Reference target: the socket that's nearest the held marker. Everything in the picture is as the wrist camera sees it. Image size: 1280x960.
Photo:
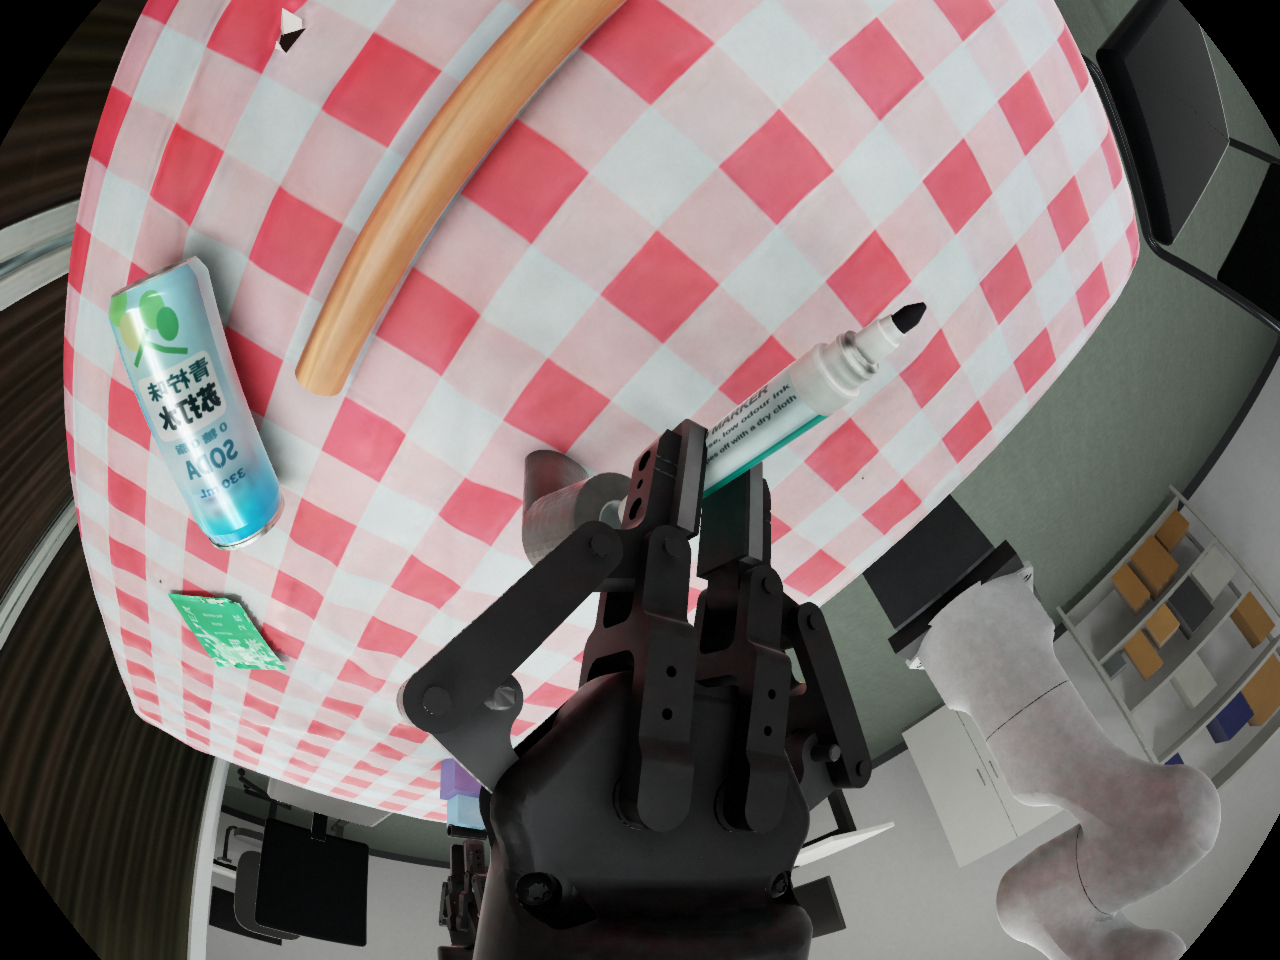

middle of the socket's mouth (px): [618, 523]
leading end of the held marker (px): [635, 516]
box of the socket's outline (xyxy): [600, 502, 635, 544]
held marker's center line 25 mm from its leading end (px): [671, 490]
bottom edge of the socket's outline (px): [623, 543]
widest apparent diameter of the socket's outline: 42 px
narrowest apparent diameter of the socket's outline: 34 px
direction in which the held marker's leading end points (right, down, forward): [-0.49, 0.40, 0.77]

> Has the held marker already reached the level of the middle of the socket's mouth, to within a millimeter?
no
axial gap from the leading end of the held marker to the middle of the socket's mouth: 16.7 mm
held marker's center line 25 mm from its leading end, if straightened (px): [680, 504]
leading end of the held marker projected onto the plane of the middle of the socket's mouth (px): [609, 522]

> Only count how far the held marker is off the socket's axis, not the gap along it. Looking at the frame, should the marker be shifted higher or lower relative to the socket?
Lower

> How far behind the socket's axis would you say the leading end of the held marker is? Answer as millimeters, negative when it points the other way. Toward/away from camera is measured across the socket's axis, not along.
-4.3

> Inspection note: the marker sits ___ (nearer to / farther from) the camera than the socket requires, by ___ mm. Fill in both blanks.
Nearer to, 4.3 mm

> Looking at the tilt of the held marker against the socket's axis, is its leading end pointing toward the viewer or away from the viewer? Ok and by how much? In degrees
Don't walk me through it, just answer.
4.8 degrees away

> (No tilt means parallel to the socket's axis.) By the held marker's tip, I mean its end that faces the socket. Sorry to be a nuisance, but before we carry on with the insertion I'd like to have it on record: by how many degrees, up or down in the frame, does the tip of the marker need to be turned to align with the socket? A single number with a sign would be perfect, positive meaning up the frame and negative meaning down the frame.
+12.4°

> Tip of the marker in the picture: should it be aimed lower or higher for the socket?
higher
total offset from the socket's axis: 4.4 mm
